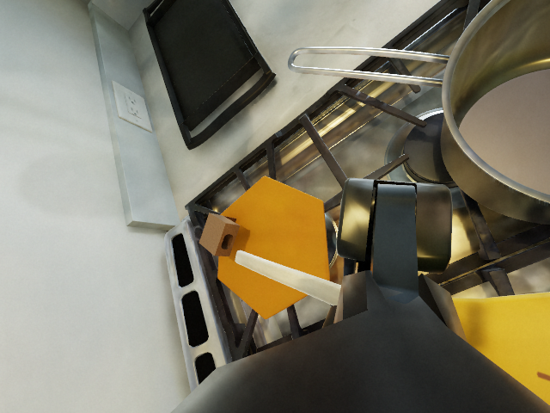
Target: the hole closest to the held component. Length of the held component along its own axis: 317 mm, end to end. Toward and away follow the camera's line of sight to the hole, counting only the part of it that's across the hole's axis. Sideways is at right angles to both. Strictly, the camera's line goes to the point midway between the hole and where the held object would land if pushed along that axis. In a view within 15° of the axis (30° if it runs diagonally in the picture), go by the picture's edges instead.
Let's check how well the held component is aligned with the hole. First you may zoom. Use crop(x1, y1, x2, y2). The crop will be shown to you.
crop(190, 200, 290, 300)
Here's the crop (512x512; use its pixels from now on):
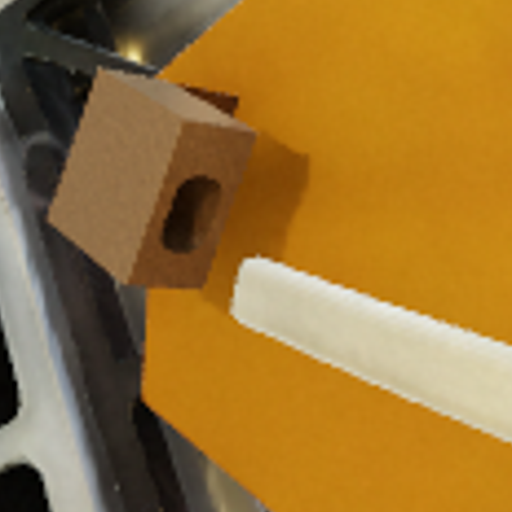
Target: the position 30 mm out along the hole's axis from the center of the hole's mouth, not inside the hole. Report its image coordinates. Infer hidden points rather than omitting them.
[260, 262]
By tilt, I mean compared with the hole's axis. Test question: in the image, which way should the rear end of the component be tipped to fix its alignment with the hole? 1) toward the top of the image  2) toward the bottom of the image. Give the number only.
2
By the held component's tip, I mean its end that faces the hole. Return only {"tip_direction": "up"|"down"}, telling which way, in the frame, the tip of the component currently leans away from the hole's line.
{"tip_direction": "down"}
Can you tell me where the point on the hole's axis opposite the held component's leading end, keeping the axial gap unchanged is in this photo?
[254, 258]
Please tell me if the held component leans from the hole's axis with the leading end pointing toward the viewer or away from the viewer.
Away
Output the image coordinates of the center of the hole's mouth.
[191, 214]
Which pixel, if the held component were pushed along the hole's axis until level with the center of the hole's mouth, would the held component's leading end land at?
[183, 242]
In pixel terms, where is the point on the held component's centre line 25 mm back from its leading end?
[304, 310]
